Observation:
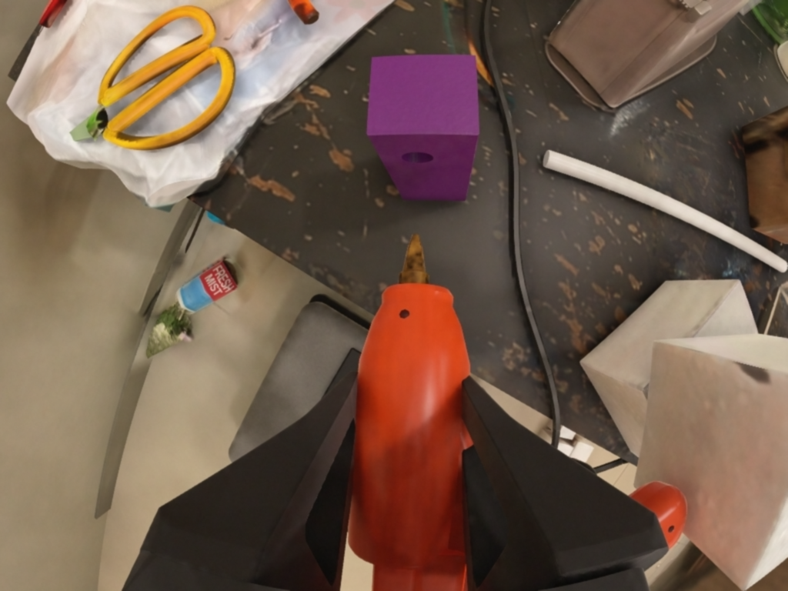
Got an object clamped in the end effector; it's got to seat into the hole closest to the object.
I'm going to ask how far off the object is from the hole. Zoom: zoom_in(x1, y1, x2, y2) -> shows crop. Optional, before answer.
zoom_in(320, 90, 580, 350)
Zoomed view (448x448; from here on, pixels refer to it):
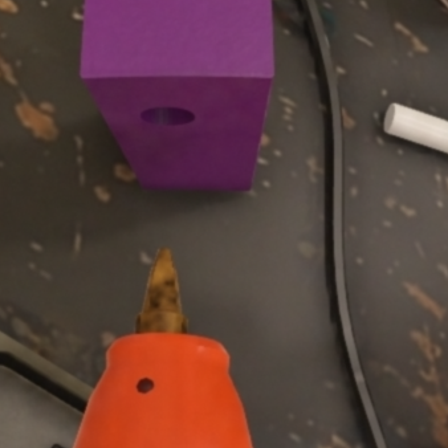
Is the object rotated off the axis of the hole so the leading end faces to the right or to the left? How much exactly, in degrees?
0 deg
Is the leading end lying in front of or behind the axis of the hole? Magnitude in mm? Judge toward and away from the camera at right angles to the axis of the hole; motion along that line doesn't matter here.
2.5 mm in front
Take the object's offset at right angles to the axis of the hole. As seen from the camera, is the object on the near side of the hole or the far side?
near
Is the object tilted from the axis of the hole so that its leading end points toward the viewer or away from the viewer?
away
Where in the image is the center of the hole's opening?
[167, 116]
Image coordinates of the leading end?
[164, 250]
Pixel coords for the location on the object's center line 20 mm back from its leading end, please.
[160, 350]
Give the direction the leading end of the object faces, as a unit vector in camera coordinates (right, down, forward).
[0.06, -0.97, 0.22]
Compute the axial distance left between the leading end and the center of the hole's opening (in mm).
28.5
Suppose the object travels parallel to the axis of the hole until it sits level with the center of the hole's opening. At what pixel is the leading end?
[168, 112]
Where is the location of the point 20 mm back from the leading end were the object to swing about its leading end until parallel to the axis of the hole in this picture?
[160, 353]
